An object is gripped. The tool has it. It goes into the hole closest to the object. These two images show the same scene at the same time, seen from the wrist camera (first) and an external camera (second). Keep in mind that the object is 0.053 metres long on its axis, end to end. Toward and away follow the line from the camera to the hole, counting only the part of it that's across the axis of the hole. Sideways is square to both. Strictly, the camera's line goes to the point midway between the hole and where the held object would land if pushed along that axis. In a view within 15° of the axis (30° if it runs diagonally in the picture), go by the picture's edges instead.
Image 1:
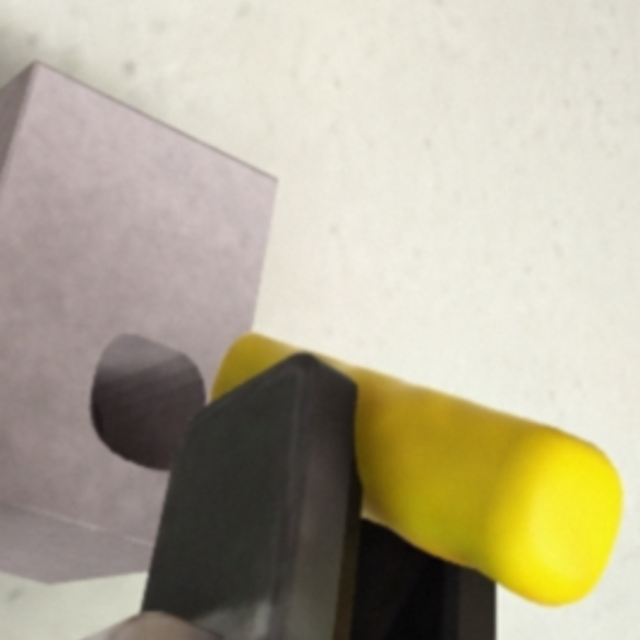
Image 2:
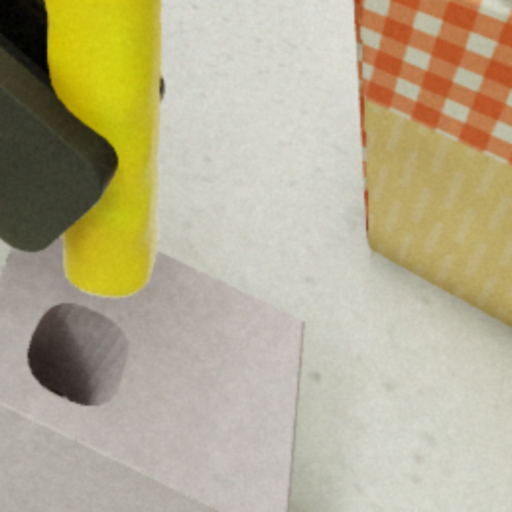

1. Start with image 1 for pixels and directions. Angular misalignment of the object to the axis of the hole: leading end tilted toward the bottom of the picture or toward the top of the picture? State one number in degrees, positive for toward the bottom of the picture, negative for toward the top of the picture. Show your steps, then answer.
Leading end at (251, 390)
50 mm back along its center line: (551, 516)
If it were straight, that would be at (605, 283)
The difference has a component of 201.5 px toward the bottom of the picture
At about 12.92 px/mm, that's 201.5 / 12.92 = 15.6 mm
Its back end leans asin(15.6 / 50) = 18° that way, so its leading end points toward the top of the picture
Answer: -18

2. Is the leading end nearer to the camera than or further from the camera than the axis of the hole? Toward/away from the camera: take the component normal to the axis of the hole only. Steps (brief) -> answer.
Image 1: leading end at (251, 390), hole at (150, 401)
Image 2: leading end at (112, 270), hole at (80, 352)
Let g be the gap along the axis, d the offset away from image 1's camera, and s the offset downward in image 1
s ≈ 2.4 mm
In image 1 it looks 10.9 mm out along the axis: 0.53 g + 0.85 d - 0.01 s = 10.9
In image 2 it looks 11.7 mm out along the axis: 0.55 g - 0.58 d - 0.6 s = 11.7
Solving: g = 22.6 mm, d = -1.2 mm
Answer: nearer

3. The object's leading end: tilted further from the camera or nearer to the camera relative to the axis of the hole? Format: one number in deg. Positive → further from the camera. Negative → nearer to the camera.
13

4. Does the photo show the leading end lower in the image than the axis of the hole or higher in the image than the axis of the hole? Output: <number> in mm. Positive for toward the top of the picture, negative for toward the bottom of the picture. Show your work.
Leading end at (251, 390), hole at (150, 401)
Gap along the axis ≈ 22.4 mm
Pushed straight in, it lands at (147, 422)
Its miss has a component of 19.0 px toward the bottom of the picture
Scale that way ≈ 8.06 px/mm
Offset = 19.0 / 8.06 = 2.4 mm
Answer: -2.4
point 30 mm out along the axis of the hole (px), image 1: (294, 354)
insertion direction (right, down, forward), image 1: [-0.60, 0.29, 0.75]
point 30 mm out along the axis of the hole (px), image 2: (148, 248)
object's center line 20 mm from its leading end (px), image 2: (108, 167)
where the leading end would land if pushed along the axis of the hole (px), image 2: (64, 346)
